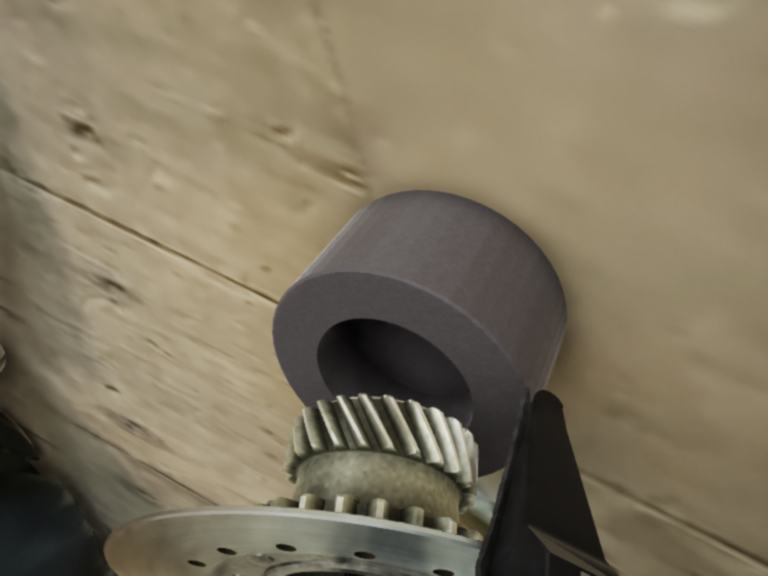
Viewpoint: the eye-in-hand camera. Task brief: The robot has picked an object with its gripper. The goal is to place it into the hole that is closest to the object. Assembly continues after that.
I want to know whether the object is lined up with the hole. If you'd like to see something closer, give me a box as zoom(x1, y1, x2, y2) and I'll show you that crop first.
zoom(170, 176, 570, 576)
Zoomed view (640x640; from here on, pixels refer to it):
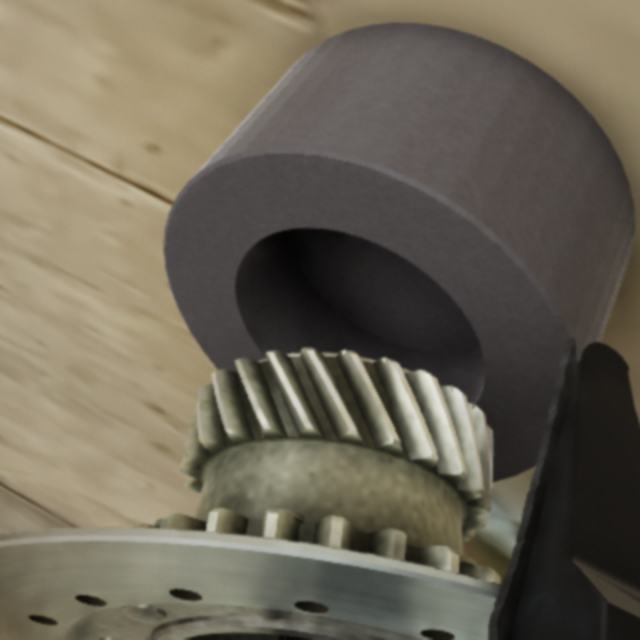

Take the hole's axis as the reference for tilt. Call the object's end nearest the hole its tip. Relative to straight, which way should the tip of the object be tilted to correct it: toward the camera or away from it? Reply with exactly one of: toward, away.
away

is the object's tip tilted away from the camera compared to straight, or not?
no

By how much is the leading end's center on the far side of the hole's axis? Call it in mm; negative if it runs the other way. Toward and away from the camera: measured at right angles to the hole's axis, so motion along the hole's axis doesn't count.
-5.5

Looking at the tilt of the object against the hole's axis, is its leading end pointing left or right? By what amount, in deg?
Left, 19°

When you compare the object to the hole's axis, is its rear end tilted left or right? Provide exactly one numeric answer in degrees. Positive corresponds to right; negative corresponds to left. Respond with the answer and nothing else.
+19

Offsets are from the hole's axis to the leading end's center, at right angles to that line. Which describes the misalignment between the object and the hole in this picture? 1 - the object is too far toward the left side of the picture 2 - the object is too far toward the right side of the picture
2

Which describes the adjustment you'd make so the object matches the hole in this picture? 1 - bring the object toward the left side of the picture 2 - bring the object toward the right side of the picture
1
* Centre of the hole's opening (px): [354, 335]
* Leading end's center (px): [345, 415]
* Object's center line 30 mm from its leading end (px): [316, 608]
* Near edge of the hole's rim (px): [399, 255]
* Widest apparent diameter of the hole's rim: 274 px
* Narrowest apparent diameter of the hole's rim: 167 px
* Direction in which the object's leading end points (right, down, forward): [0.14, -0.76, 0.63]
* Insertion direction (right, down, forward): [0.42, -0.58, 0.70]
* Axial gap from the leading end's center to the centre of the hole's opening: 19.0 mm
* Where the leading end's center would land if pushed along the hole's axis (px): [390, 334]
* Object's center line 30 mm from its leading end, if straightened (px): [255, 575]
